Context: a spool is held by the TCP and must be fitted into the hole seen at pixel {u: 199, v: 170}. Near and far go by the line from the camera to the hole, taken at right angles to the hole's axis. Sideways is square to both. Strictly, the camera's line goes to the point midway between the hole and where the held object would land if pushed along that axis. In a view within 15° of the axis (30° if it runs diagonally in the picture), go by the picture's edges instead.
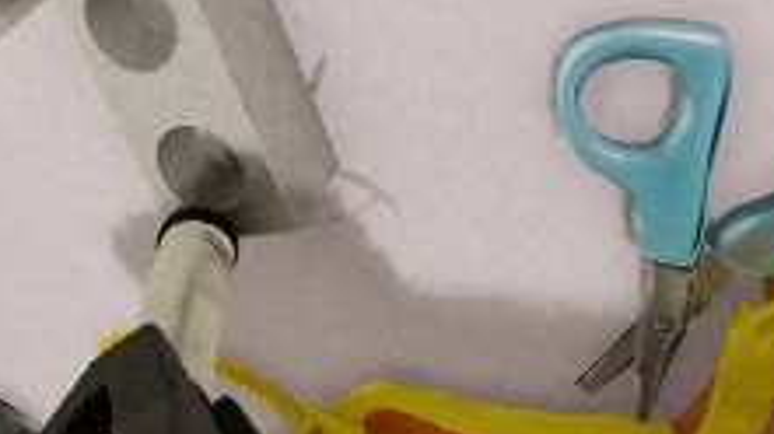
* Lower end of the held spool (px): (199, 239)
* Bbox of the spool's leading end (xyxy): [159, 204, 240, 271]
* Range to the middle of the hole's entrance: 16.9 cm
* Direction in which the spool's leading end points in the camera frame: [0.12, -0.48, 0.87]
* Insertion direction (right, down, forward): [0.45, -0.49, 0.75]
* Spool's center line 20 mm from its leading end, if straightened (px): (155, 296)
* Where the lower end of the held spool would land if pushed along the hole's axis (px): (210, 225)
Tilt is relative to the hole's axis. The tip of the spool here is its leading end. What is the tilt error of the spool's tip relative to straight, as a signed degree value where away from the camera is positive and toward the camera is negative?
+14.3°
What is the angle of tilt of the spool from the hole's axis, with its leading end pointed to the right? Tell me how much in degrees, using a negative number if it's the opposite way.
-14.8
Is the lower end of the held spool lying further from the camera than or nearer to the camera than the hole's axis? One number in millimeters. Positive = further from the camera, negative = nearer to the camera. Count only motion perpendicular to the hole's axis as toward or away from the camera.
11.6
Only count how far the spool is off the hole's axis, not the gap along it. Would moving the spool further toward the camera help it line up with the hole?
Yes
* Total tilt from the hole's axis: 20.5°
